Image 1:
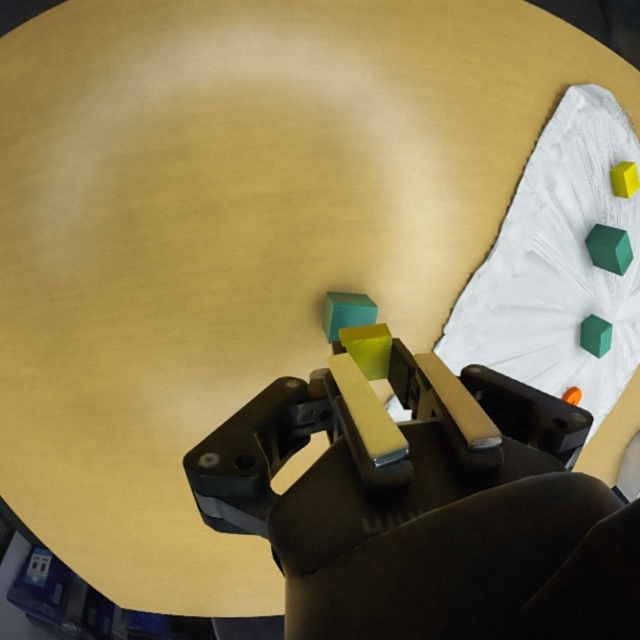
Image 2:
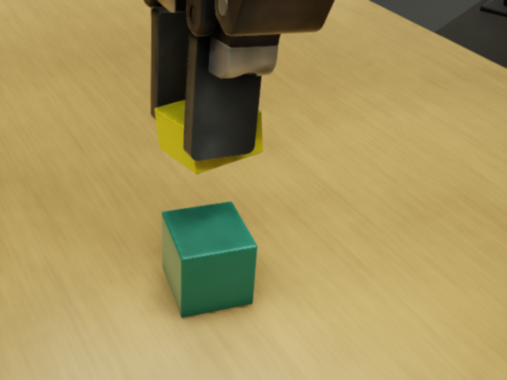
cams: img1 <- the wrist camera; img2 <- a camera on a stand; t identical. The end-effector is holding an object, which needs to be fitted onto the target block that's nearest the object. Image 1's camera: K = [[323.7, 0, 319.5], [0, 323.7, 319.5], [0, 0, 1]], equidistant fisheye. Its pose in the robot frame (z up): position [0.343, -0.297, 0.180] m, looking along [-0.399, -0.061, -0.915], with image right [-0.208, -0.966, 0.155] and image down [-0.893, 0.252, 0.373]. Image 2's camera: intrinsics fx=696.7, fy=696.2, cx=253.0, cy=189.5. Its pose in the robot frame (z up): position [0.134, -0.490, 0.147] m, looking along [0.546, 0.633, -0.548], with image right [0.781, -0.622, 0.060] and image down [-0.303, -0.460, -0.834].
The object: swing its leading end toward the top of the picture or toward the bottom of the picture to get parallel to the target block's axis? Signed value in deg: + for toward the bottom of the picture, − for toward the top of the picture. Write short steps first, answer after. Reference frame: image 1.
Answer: Leading end at [364, 346]
10 mm back along its center line: [367, 356]
If it were straight, that would be at [369, 355]
The difference has a component of 1.0 px toward the bottom of the picture
At about 1.69 px/mm, that's 1.0 / 1.69 = 0.6 mm
Its tail end leans asin(0.6 / 10) = 3° that way, so its leading end points toward the top of the picture
=> 3
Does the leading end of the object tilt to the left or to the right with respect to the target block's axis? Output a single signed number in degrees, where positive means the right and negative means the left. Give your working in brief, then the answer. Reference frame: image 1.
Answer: Leading end at [364, 346]
10 mm back along its center line: [367, 356]
If it were straight, that would be at [369, 355]
The difference has a component of 2.2 px to the left
At about 1.84 px/mm, that's 2.2 / 1.84 = 1.2 mm
Its tail end leans asin(1.2 / 10) = 7° that way, so its leading end points to the right
=> 7
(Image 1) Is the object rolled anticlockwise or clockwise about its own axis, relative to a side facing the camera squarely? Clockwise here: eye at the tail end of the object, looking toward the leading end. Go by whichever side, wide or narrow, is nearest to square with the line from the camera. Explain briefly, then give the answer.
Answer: Across its leading end, its midline runs from [340, 349] to [386, 343]
Square to the camera, that would run from [341, 353] to [386, 339]
So it's rolled about 11° clockwise
=> Clockwise
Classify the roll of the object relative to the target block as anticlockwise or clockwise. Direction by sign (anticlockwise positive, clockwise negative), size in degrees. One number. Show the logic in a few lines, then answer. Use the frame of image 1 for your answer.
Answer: Across its leading end, its midline runs from [340, 349] to [386, 343]
Matched to the target block, that would run from [341, 344] to [386, 348]
So it's rolled about 14° anticlockwise
=> 14
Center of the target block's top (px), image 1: [353, 325]
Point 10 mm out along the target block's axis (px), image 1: [357, 332]
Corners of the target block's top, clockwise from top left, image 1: [334, 303], [379, 306], [371, 346], [328, 344]
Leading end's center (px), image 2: [210, 150]
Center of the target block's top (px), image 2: [208, 228]
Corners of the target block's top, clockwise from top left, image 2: [160, 211], [232, 200], [258, 246], [181, 259]
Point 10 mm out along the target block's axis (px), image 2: [208, 205]
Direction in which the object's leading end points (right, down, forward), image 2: [0.04, 0.88, 0.48]
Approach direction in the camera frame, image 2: [-0.06, 0.83, 0.55]
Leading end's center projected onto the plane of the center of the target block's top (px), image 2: [208, 224]
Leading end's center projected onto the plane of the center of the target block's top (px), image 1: [350, 324]
